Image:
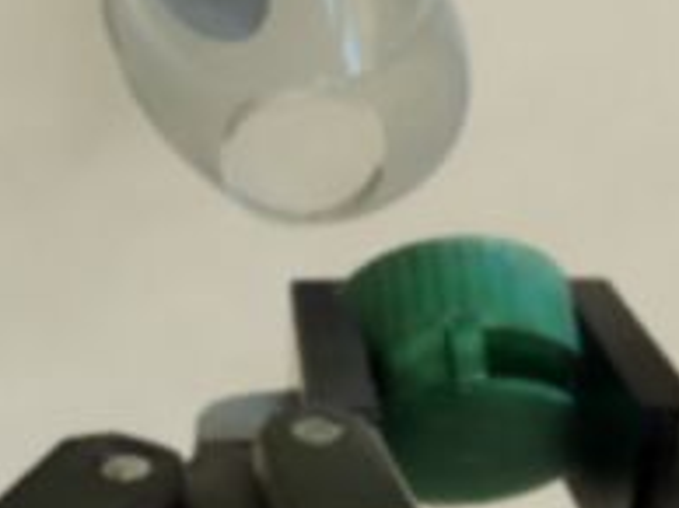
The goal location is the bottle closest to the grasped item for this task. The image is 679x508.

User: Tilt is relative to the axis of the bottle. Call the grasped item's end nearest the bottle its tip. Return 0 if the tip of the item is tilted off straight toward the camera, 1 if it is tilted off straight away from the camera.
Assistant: 0

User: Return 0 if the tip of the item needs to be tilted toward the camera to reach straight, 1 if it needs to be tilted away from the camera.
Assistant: 1

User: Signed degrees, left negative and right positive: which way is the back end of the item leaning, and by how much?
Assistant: -3°

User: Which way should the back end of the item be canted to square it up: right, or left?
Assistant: It should be canted right.

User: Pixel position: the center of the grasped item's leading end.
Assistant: (447, 307)

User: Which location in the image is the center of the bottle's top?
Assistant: (301, 148)

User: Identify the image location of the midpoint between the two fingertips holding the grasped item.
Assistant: (437, 349)

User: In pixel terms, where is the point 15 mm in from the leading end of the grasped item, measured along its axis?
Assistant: (462, 412)

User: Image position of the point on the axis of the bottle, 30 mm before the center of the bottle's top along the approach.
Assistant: (316, 280)

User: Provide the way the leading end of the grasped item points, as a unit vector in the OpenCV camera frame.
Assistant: [-0.01, -0.83, 0.56]

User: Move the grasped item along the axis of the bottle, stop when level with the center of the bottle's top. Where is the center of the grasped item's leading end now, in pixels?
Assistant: (410, 144)
